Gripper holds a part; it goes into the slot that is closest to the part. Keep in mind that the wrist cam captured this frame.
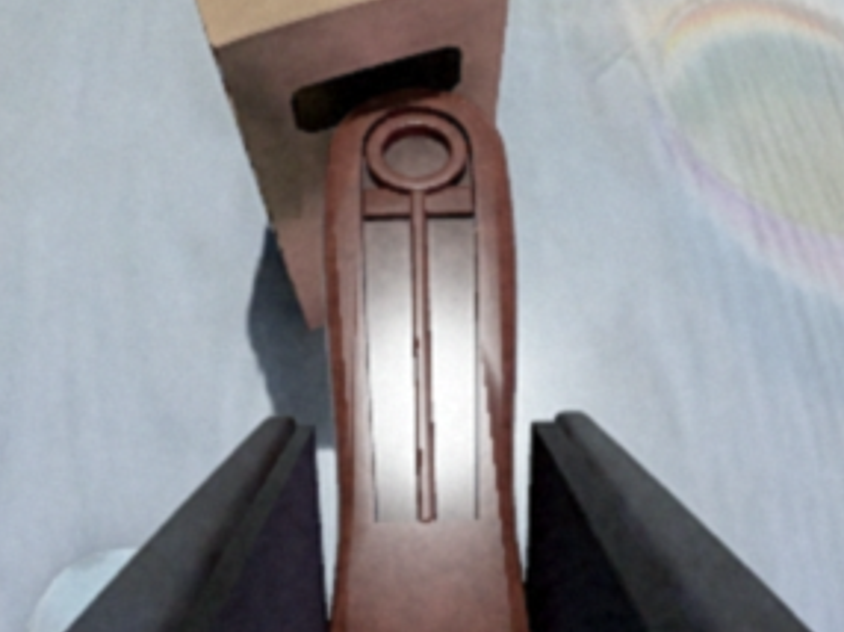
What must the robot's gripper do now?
Swing the part's back end 19 degrees to the right and 6 degrees away from the viewer, pivoting on its leading end. Shift the part 4.3 mm to the left and 5.6 mm toward the viewer. Then slide it straight in.
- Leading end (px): (415, 103)
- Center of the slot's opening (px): (378, 89)
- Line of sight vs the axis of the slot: 48 degrees
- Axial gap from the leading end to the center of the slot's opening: 1.6 mm
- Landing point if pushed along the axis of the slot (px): (411, 96)
